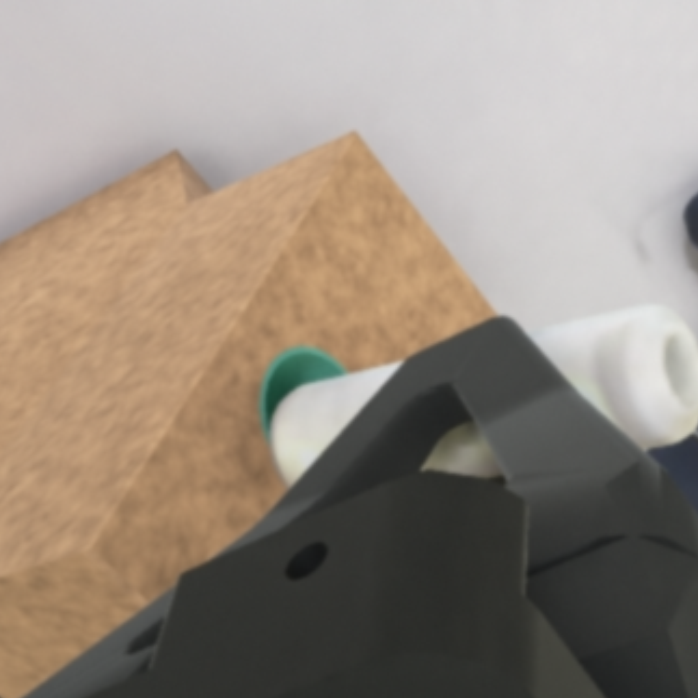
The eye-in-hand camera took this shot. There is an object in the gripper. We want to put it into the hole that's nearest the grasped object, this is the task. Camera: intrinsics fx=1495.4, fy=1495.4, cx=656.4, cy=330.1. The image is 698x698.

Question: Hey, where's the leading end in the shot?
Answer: [302, 448]

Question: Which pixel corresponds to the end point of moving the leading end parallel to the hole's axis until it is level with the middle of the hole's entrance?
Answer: [285, 453]

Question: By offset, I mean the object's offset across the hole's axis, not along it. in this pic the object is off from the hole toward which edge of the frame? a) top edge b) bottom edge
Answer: b

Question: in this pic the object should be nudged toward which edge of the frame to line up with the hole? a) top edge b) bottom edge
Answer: a

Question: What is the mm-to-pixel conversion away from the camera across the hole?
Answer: 5.0

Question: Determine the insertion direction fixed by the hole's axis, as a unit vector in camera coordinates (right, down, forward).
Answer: [-0.84, 0.26, 0.48]

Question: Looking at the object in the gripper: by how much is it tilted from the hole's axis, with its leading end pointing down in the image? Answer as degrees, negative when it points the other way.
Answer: -4

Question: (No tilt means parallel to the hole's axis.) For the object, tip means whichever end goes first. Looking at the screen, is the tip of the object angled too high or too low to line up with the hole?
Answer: Too high

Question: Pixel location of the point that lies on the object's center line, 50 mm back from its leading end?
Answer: [623, 381]

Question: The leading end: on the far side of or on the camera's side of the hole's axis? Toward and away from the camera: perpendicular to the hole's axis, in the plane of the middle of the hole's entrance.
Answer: camera's side

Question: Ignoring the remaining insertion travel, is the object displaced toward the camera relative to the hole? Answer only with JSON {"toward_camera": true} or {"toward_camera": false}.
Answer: {"toward_camera": true}

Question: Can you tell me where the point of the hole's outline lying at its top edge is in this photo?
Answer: [296, 353]

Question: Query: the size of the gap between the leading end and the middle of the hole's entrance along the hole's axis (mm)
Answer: 3 mm

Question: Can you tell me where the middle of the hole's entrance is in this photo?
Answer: [317, 419]
